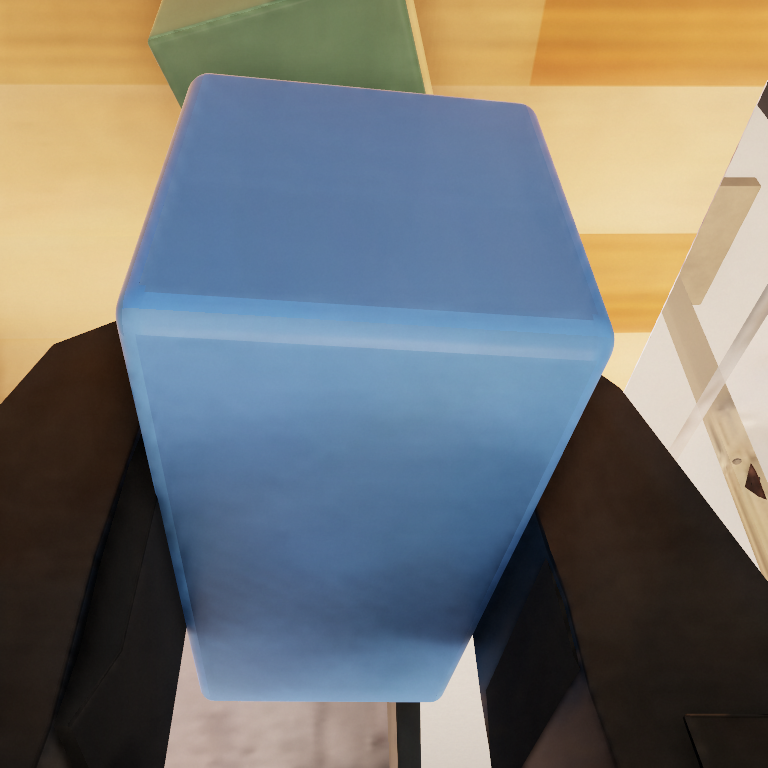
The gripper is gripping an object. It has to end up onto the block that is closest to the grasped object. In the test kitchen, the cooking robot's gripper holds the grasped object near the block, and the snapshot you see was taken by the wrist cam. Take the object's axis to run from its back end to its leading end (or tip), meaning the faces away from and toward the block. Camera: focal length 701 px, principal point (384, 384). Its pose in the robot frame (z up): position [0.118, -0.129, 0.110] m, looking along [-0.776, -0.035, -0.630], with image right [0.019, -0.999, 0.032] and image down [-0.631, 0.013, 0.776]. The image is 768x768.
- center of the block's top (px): (345, 219)
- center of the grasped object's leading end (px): (343, 346)
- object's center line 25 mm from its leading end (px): (341, 542)
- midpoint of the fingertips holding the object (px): (341, 410)
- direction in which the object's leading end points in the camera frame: [-0.03, -0.72, 0.69]
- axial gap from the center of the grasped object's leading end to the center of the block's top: 27 mm
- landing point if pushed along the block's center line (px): (344, 199)
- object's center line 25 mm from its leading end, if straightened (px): (341, 553)
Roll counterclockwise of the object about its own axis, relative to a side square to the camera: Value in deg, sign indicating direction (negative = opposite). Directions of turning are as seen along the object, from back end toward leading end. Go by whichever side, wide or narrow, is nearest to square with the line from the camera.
-4
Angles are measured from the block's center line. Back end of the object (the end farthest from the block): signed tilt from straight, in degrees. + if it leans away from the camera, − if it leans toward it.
-4°
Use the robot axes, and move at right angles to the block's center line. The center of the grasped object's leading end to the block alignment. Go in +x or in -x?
-x
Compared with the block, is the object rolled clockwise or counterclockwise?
clockwise
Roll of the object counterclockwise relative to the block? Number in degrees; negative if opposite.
-21
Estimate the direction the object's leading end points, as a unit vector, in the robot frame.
[-0.08, 0.00, -1.00]
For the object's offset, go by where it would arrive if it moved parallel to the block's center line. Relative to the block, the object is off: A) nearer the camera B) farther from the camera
A
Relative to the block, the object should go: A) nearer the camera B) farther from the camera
B
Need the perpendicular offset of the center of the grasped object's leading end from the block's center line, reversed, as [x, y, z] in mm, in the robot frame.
[-3.3, 0.0, 0.0]
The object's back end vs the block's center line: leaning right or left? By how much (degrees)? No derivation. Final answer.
0 deg
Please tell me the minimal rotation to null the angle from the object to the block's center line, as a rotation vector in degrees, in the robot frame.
[0, -4, 0]
